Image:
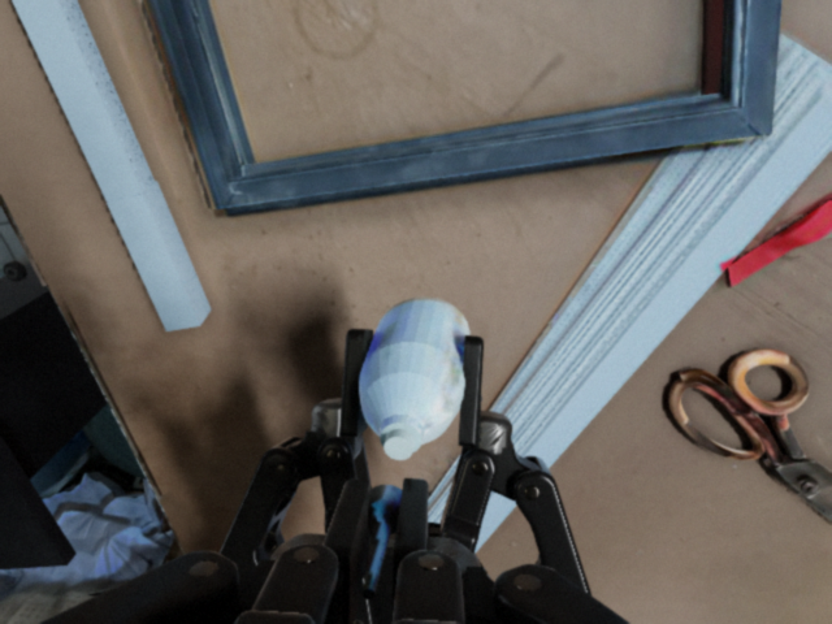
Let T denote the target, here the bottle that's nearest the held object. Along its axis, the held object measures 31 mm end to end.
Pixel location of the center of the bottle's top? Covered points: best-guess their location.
(398, 448)

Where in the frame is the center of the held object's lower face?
(386, 504)

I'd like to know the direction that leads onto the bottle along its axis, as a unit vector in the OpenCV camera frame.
[0.12, -0.44, 0.89]

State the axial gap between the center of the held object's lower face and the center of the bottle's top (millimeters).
18.5 mm

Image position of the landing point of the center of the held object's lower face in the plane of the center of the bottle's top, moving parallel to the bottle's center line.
(396, 459)

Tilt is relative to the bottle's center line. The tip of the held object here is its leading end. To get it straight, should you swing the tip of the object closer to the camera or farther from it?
closer

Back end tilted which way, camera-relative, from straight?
Toward the camera.

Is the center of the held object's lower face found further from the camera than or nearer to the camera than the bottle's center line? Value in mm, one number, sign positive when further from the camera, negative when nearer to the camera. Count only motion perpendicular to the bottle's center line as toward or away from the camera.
4.4

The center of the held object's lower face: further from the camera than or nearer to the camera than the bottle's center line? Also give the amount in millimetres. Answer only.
further, 4.4 mm
